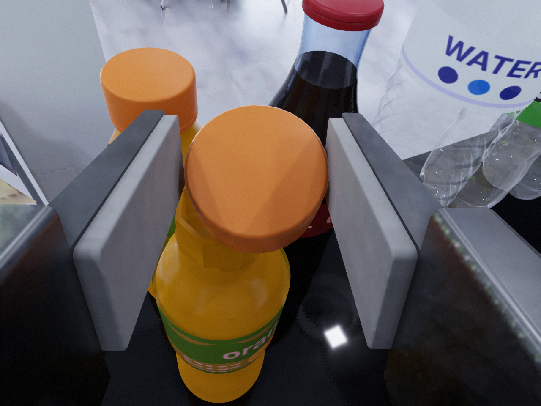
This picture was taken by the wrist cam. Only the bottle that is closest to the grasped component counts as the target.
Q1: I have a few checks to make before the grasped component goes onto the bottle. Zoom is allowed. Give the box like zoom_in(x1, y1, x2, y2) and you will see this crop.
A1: zoom_in(80, 50, 340, 310)
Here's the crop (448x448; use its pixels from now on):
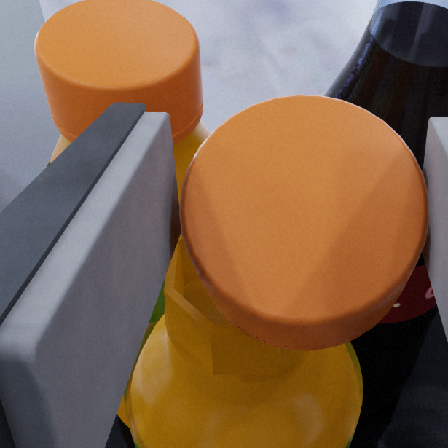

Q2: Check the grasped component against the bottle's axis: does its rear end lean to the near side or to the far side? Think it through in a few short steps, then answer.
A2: If it were straight, the grasped component would be seen about 39° from end-on
It's seen about 19° from end-on
Its rear end leans 39 - 19 = 20° to the near side, so its lower end points to the far side
Answer: Near side

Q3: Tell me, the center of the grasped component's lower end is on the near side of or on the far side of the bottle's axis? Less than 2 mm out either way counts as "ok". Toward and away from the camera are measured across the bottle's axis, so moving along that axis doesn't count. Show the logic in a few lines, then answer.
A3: Lower end at (304, 245), bottle at (248, 265)
Gap along the axis ≈ 5.5 mm
Pushed straight on, it lands at (302, 267)
Its miss has a component of 2.0 px to the far side
Scale that way ≈ 5.03 px/mm
Offset = 2.0 / 5.03 = 0.4 mm
Answer: ok

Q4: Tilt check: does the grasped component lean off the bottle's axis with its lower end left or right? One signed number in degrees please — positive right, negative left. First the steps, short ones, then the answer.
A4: Lower end at (304, 245)
10 mm back along its center line: (305, 222)
If it were straight, that would be at (310, 200)
The difference has a component of 4.3 px left
At about 7.2 px/mm, that's 4.3 / 7.2 = 0.6 mm
Its rear end leans asin(0.6 / 10) = 3° that way, so its lower end points right
Answer: 3
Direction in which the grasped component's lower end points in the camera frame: [-0.04, 0.29, 0.96]
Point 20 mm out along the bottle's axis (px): (250, 174)
